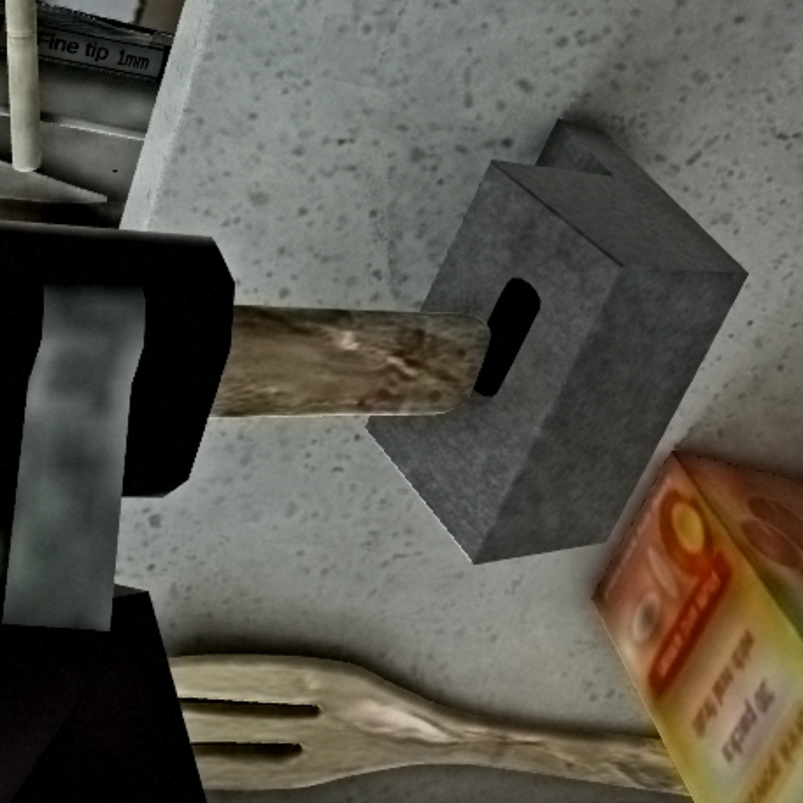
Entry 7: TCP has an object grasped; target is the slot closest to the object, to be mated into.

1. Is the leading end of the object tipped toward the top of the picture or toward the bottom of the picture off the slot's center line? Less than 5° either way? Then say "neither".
neither

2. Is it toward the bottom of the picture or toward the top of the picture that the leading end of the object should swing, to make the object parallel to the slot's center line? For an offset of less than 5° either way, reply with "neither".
neither

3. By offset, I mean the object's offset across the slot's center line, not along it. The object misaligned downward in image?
Yes

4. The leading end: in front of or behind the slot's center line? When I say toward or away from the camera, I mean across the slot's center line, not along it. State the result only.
Behind

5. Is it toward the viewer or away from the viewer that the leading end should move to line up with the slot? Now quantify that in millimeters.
6.4 mm toward

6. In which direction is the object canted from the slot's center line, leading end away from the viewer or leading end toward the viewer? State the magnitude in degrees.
0°

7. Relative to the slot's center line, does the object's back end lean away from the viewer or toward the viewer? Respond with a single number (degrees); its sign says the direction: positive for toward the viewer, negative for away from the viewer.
0

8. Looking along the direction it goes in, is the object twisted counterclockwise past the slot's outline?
Yes.

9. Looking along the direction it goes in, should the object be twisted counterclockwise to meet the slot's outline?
No.
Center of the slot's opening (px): (502, 337)
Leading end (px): (477, 363)
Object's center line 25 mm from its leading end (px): (405, 363)
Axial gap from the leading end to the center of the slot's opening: 2.2 mm
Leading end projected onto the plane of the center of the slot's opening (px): (483, 363)
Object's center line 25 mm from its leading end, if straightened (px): (405, 364)
